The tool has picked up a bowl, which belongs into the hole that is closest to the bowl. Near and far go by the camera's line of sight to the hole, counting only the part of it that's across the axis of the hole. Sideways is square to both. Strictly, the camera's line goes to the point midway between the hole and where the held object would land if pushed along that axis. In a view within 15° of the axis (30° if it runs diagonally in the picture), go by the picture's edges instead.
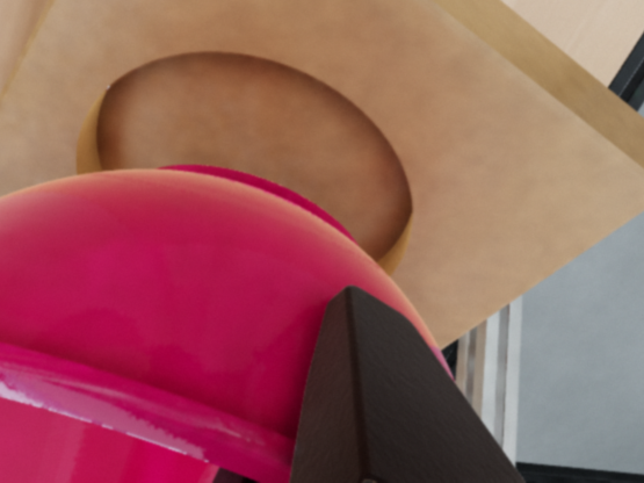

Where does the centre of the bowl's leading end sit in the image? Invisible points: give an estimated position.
[243, 245]
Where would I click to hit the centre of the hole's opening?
[241, 204]
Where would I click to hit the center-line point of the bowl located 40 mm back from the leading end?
[164, 448]
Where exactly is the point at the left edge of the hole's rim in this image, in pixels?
[77, 141]
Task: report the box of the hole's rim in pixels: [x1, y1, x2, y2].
[76, 51, 412, 322]
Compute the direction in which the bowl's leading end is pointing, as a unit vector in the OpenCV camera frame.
[0.24, -0.75, 0.62]
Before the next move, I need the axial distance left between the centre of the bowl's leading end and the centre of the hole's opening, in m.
0.0108 m
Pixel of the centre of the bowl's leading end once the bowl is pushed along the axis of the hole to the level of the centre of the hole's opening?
[256, 210]
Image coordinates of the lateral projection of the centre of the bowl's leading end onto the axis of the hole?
[227, 239]
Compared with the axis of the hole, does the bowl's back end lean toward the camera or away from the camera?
away
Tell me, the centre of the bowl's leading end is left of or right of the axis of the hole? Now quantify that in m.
right, 0.0034 m
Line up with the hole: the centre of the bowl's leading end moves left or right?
left
